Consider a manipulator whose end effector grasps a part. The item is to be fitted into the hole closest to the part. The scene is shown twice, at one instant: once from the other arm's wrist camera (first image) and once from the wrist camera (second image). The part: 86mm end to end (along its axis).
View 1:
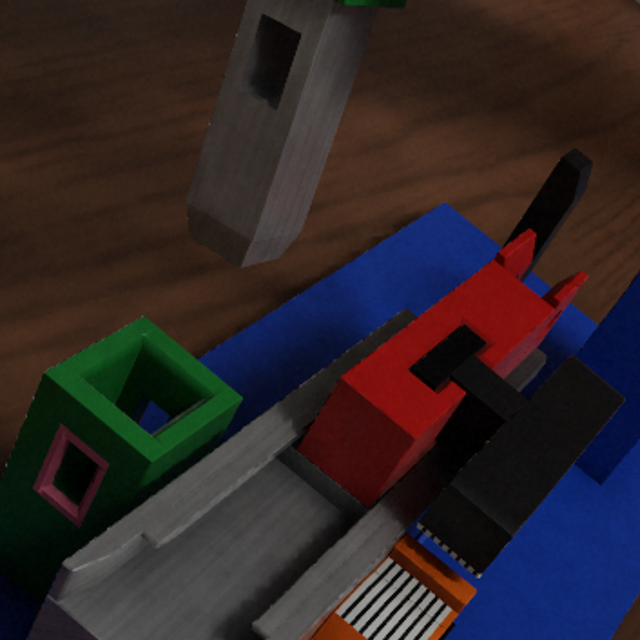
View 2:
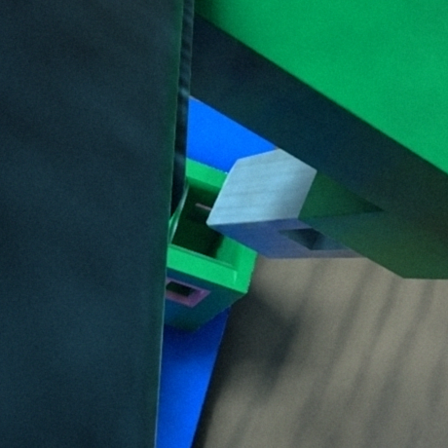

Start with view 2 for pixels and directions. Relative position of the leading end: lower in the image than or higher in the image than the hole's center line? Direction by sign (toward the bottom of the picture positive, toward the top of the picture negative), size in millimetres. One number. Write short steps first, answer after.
Leading end at (240, 210), hole at (212, 223)
Gap along the axis ≈ 30.0 mm
Pushed straight in, it lands at (202, 250)
Its miss has a component of 28.6 px toward the bottom of the picture
Scale that way ≈ 4.31 px/mm
Offset = 28.6 / 4.31 = 6.6 mm
Final answer: 6.6

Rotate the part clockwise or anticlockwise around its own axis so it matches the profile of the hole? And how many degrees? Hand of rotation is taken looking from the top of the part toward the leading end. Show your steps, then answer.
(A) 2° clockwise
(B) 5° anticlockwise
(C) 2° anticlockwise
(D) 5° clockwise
Across its leading end, its midline runs from (228, 238) to (252, 183)
Matched to the hole, that would run from (230, 239) to (250, 182)
So it's rolled about 5° clockwise
Final answer: B

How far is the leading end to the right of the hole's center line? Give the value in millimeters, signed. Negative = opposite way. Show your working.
Leading end at (240, 210), hole at (212, 223)
Gap along the axis ≈ 30.0 mm
Pushed straight in, it lands at (202, 250)
Its miss has a component of 8.7 px to the left
Scale that way ≈ 4.4 px/mm
Offset = 8.7 / 4.4 = 2.0 mm
Final answer: -2.0

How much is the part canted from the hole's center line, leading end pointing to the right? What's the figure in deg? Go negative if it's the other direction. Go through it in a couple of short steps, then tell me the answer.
Leading end at (240, 210)
50 mm back along its center line: (389, 192)
If it were straight, that would be at (341, 106)
The difference has a component of 52.3 px to the right
At about 6.53 px/mm, that's 52.3 / 6.53 = 8.0 mm
Its top leans asin(8.0 / 50) = 9° that way, so its leading end points to the left
Final answer: -9

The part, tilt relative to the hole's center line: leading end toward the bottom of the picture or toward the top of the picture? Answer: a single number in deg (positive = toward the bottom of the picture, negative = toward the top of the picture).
-13

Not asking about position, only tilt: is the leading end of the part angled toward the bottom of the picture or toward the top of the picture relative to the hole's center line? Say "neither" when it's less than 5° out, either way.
up

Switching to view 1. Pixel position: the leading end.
(234, 248)

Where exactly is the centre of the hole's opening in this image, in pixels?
(148, 384)

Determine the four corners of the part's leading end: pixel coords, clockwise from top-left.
(184, 237), (227, 228), (281, 260), (241, 270)

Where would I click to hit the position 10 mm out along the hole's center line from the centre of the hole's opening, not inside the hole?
(166, 345)

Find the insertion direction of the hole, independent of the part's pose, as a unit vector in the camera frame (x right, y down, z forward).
[-0.49, 0.66, 0.57]

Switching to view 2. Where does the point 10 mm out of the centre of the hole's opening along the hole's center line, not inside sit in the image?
(224, 210)

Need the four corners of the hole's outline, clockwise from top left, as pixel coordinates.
(188, 178), (254, 203), (236, 268), (166, 244)

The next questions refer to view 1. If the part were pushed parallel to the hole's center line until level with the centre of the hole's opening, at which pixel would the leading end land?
(174, 370)

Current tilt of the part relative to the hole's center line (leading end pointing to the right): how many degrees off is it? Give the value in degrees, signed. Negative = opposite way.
7

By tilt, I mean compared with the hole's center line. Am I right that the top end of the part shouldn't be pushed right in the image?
No
